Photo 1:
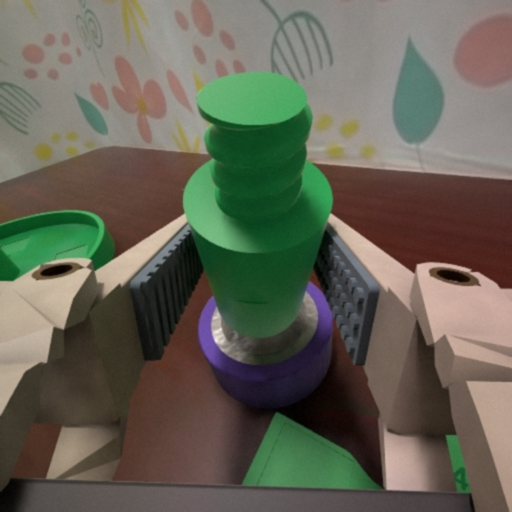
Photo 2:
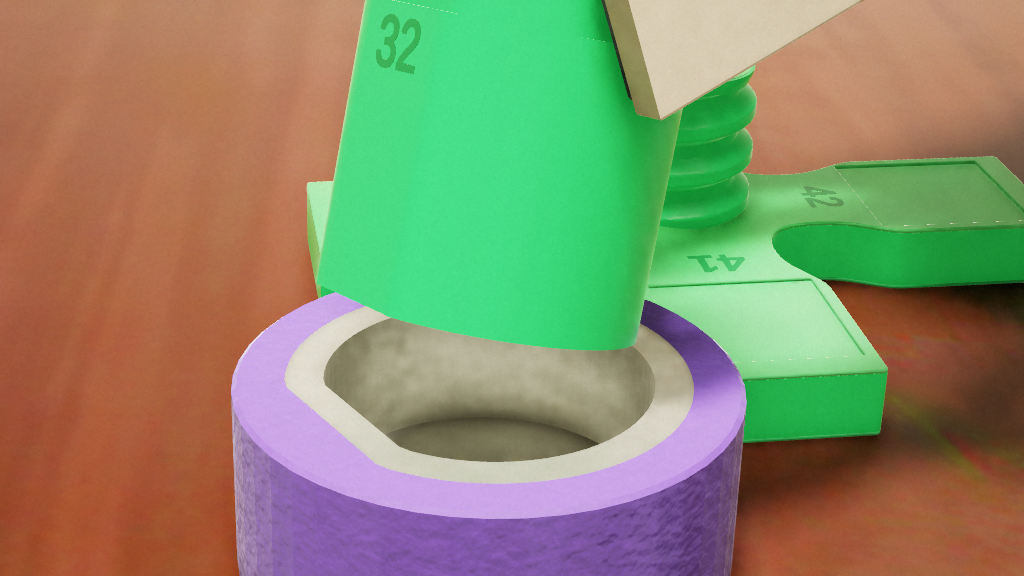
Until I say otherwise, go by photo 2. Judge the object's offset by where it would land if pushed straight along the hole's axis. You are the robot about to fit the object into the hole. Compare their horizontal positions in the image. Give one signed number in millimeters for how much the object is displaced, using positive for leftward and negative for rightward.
+1.9 mm
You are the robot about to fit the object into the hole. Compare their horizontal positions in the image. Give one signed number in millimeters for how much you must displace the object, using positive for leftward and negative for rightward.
-1.9 mm
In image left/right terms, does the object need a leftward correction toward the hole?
No
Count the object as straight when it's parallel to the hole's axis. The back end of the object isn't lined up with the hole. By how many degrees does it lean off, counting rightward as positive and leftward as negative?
+9°
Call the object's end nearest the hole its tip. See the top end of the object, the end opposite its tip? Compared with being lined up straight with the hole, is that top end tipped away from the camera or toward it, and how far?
Away from the camera, 17 degrees.
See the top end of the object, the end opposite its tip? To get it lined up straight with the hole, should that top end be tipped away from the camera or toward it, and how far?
Toward the camera, 17 degrees.
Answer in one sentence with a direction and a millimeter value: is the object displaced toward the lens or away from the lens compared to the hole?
It is displaced 2.6 mm toward the lens.
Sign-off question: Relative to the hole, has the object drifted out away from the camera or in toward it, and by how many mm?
In toward the camera, 2.6 mm
